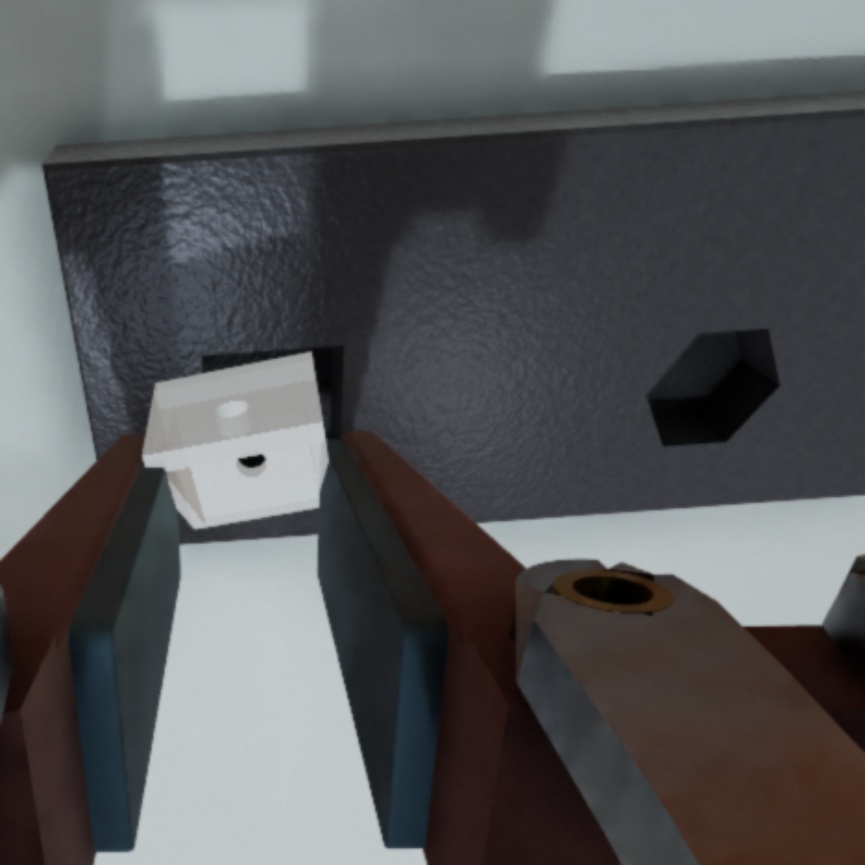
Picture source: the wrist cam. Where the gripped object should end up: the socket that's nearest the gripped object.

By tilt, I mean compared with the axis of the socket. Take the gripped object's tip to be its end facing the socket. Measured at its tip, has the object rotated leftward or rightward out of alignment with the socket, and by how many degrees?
Rightward, 3°

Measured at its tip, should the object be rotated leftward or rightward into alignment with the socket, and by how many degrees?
Leftward, 3°

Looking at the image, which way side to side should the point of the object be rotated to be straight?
Left

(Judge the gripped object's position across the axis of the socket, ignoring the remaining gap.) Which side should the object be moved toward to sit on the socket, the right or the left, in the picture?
right

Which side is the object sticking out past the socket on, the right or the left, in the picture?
left

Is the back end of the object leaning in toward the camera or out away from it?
away

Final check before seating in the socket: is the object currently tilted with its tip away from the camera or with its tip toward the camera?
It is tilted with its tip 2° toward the camera.

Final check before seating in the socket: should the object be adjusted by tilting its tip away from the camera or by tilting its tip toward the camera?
It should be adjusted by tilting its tip 2° away from the camera.

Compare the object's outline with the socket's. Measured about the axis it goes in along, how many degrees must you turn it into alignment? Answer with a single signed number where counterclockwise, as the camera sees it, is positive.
-9 degrees

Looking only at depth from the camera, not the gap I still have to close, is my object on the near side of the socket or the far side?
It's on the near side.

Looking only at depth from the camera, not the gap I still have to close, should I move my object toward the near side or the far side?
Toward the far side.
